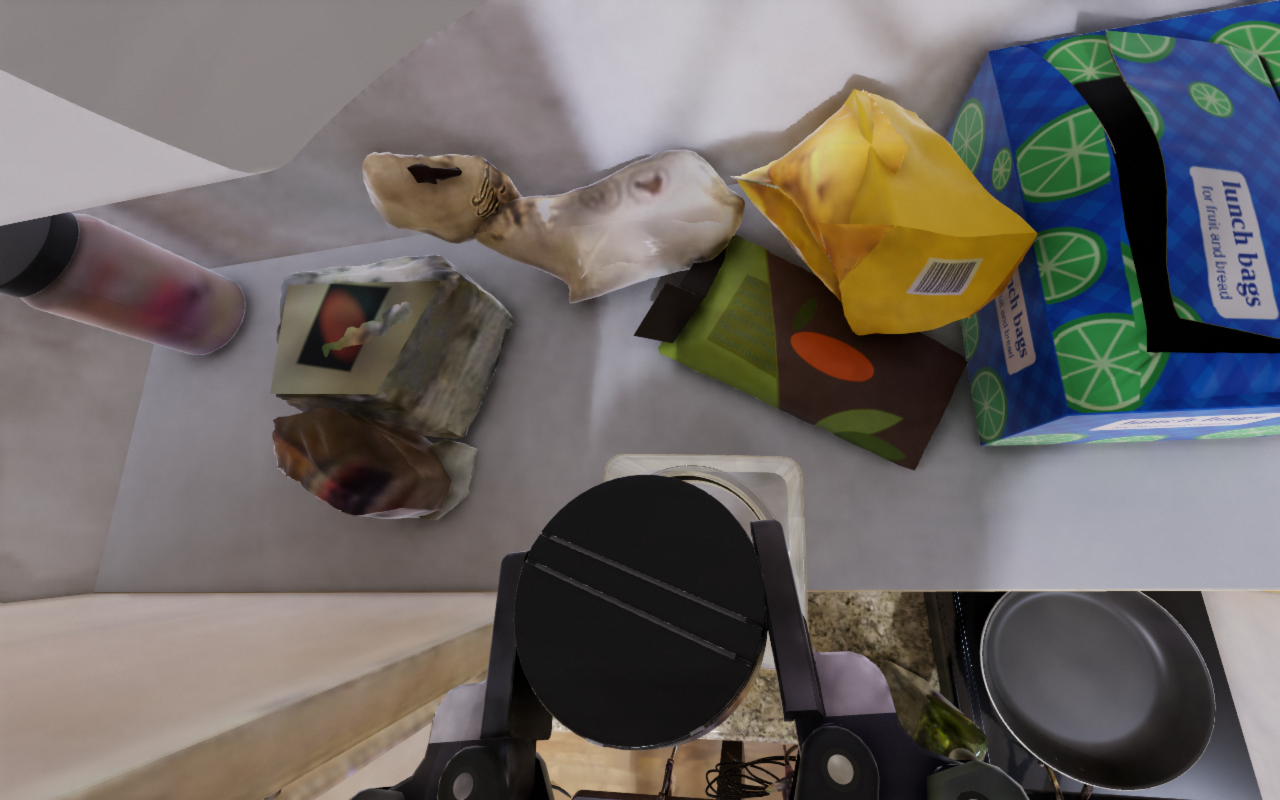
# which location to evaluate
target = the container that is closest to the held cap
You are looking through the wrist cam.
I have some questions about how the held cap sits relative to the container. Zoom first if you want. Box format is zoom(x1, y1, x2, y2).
zoom(360, 260, 900, 800)
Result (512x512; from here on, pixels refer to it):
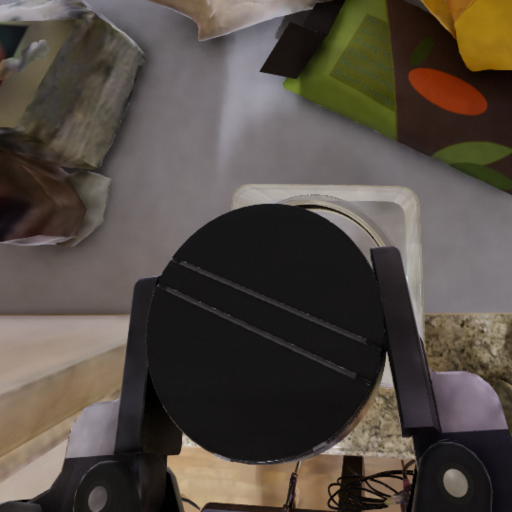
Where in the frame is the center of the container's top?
(307, 287)
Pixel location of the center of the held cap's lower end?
(276, 331)
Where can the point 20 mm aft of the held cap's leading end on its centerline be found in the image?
(258, 313)
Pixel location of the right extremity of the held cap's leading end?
(386, 334)
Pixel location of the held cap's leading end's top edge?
(282, 230)
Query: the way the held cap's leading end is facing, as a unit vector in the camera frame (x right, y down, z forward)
[0.22, 0.56, 0.80]
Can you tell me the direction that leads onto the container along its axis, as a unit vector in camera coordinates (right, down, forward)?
[0.20, 0.24, 0.95]
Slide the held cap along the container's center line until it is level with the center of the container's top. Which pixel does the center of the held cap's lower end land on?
(284, 324)
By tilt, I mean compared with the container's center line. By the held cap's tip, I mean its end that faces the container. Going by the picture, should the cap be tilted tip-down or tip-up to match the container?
tip-up
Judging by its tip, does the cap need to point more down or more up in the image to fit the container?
up
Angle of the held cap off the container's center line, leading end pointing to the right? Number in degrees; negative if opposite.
+2
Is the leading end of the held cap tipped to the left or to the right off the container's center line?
right
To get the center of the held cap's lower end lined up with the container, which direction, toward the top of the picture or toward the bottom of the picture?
up
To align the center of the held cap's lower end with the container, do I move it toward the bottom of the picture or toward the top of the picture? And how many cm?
up, 1.00 cm
